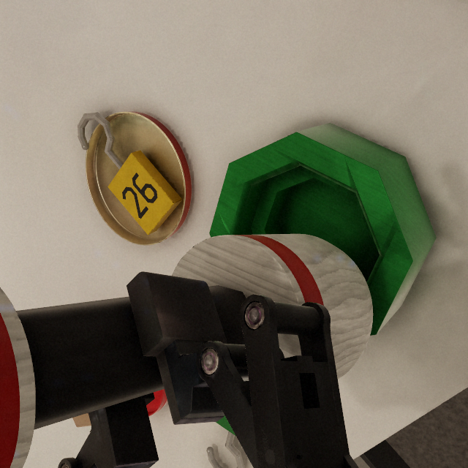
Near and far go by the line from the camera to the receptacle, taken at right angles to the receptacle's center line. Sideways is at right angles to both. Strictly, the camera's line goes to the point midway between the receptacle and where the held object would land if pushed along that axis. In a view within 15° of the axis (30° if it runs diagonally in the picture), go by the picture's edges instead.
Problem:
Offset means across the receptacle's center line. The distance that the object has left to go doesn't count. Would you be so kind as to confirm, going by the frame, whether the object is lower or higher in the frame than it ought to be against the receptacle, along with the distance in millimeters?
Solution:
Lower, 20.0 mm
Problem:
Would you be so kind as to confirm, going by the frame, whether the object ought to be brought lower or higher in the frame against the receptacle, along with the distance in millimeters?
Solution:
Higher, 20.0 mm
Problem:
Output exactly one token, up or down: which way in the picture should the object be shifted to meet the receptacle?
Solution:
up
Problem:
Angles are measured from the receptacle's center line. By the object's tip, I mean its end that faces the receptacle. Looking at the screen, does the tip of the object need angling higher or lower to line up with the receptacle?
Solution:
Higher
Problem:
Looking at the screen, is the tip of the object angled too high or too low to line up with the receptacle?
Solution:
Too low
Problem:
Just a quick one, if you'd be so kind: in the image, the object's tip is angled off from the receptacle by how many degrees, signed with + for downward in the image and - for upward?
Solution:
+15°
